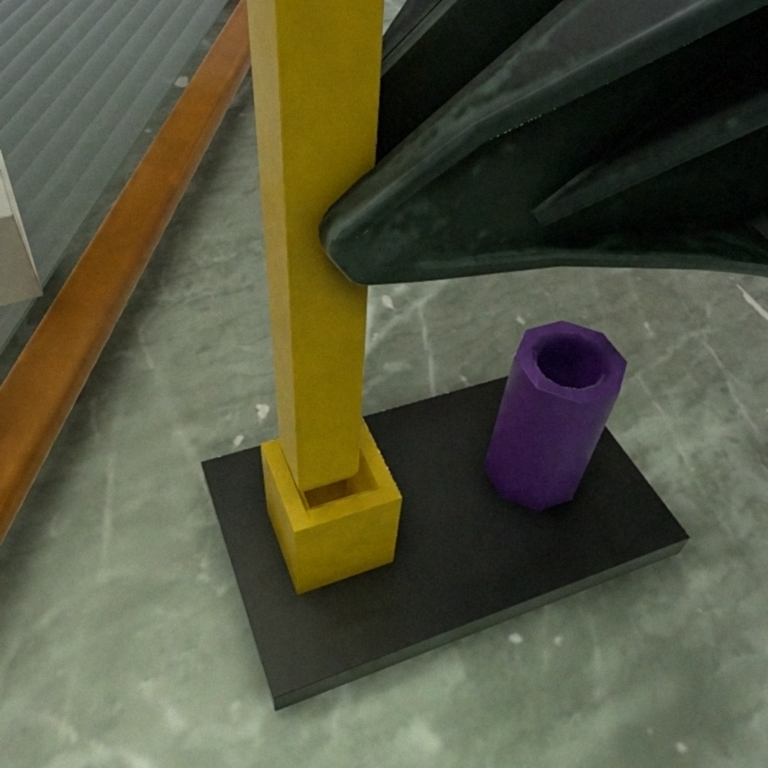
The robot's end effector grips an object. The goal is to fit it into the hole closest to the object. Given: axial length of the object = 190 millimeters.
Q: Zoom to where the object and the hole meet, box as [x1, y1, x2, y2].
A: [150, 280, 450, 580]
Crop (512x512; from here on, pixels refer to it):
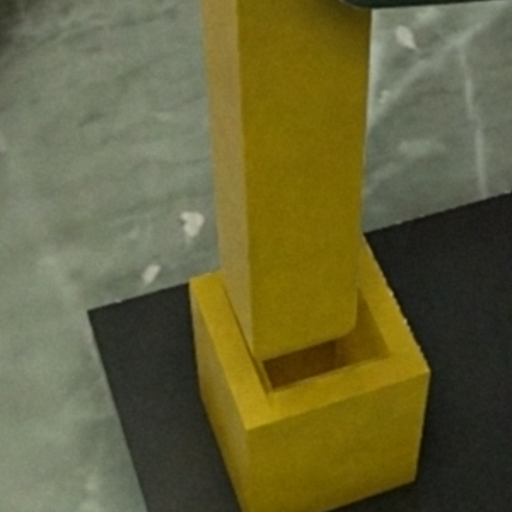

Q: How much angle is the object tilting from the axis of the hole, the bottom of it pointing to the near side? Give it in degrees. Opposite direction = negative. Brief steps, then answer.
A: Bottom at (287, 314)
30 mm back along its center line: (285, 162)
If it were straight, that would be at (286, 163)
The difference has a component of 1.4 px to the far side
At about 6.36 px/mm, that's 1.4 / 6.36 = 0.2 mm
Its top leans asin(0.2 / 30) = 0° that way
Answer: 0

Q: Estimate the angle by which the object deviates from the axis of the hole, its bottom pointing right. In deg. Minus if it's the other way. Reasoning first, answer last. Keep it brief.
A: Bottom at (287, 314)
30 mm back along its center line: (285, 162)
If it were straight, that would be at (286, 163)
The difference has a component of 0.4 px left
At about 8.64 px/mm, that's 0.4 / 8.64 = 0.0 mm
Its top leans asin(0.0 / 30) = 0° that way
Answer: 0

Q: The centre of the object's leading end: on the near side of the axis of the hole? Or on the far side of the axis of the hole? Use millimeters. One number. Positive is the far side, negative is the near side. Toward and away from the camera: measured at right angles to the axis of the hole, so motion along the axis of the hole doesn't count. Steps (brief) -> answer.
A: Bottom at (287, 314), hole at (306, 323)
Gap along the axis ≈ 4.3 mm
Pushed straight in, it lands at (287, 332)
Its miss has a component of 9.3 px to the near side
Scale that way ≈ 6.04 px/mm
Offset = 9.3 / 6.04 = 1.5 mm
Answer: -1.5

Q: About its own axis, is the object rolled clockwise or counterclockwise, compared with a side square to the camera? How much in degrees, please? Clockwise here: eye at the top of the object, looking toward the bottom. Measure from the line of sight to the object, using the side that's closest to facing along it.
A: counterclockwise, 19°

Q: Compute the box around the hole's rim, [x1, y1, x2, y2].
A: [228, 260, 387, 391]

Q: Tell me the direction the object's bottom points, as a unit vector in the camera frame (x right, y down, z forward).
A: [-0.06, 0.67, 0.74]
